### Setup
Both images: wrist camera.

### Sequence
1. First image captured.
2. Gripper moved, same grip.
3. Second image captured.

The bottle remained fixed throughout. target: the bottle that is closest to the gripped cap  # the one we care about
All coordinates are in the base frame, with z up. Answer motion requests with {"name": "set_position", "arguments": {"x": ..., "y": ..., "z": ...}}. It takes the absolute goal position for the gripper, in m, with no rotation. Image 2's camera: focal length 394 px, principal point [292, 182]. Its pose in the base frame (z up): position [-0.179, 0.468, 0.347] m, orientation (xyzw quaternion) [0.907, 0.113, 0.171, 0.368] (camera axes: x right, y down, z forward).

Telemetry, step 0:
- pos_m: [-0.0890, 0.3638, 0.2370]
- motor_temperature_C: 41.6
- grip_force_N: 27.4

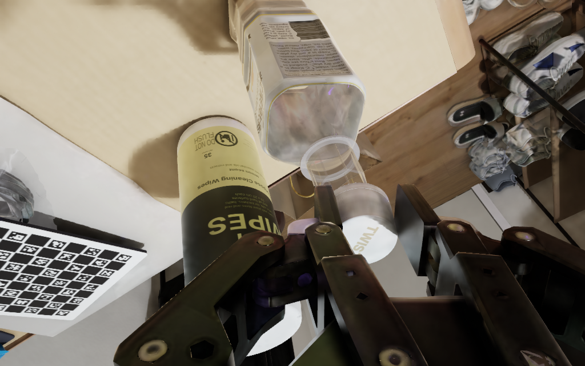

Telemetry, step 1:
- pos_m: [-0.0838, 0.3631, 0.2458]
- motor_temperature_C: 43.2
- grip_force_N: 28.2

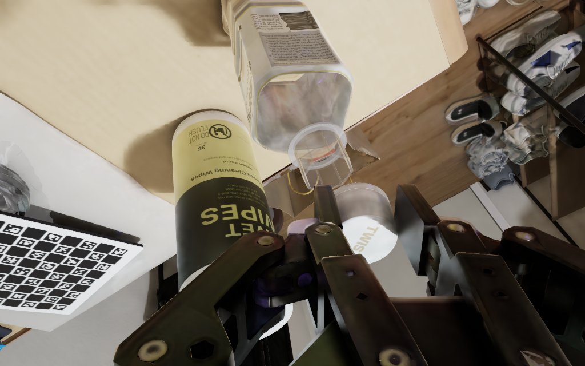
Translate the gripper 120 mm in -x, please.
{"name": "set_position", "arguments": {"x": -0.2038, "y": 0.3631, "z": 0.2458}}
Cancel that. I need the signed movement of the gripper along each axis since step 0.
[0.0052, -0.0007, 0.0088]
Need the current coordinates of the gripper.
[-0.0838, 0.3631, 0.2458]
